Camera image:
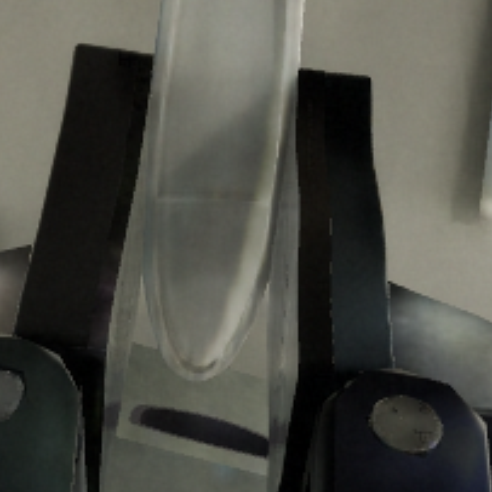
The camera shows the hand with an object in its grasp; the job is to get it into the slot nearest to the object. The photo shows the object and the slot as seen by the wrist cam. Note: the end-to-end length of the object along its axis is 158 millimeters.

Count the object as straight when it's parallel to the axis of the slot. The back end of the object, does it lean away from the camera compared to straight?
No
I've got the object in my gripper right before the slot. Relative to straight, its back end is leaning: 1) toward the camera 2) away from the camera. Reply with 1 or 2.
1
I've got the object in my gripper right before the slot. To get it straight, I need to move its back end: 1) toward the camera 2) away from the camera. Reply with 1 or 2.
2
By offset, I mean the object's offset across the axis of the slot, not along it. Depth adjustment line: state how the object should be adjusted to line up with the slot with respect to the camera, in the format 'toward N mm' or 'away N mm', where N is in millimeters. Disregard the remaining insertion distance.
away 2.7 mm
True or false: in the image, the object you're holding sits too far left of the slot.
True
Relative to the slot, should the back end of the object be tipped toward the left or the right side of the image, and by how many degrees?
Toward the right side, 13 degrees
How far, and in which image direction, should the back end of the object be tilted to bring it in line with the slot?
13° to the right
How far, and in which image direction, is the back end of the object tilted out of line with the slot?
13° to the left
